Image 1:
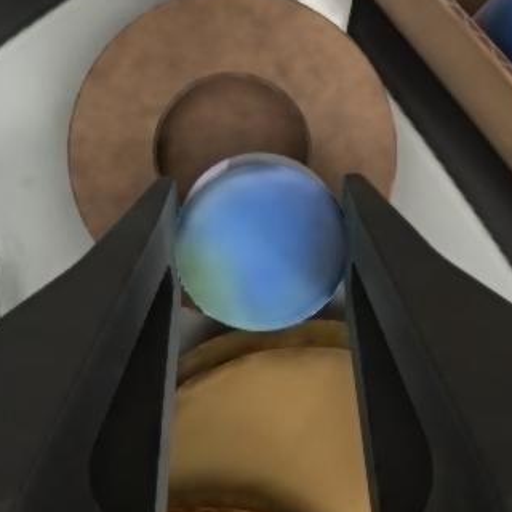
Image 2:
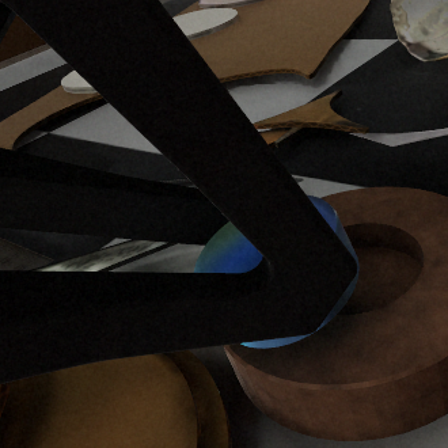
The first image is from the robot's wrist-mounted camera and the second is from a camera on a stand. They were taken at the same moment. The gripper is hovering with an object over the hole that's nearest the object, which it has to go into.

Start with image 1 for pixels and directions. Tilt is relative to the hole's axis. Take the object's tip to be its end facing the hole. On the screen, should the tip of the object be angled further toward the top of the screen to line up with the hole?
No

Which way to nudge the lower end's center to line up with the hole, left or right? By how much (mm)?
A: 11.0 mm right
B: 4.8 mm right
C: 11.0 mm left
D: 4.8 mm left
D

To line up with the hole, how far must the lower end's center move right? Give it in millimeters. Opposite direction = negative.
-4.8

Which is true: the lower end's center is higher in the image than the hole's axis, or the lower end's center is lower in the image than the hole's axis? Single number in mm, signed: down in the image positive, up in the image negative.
14.6

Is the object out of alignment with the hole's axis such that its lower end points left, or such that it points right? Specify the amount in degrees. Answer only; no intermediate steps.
0°

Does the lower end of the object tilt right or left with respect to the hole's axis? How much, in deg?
0°
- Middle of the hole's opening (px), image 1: x=232, y=150
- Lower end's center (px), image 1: x=259, y=232
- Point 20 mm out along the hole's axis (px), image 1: x=232, y=146
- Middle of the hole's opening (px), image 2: x=354, y=264
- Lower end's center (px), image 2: x=290, y=287
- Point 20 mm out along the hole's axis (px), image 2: x=335, y=184
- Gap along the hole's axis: 4.6 mm
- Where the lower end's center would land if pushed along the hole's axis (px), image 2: x=295, y=304
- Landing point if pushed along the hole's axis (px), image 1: x=258, y=230
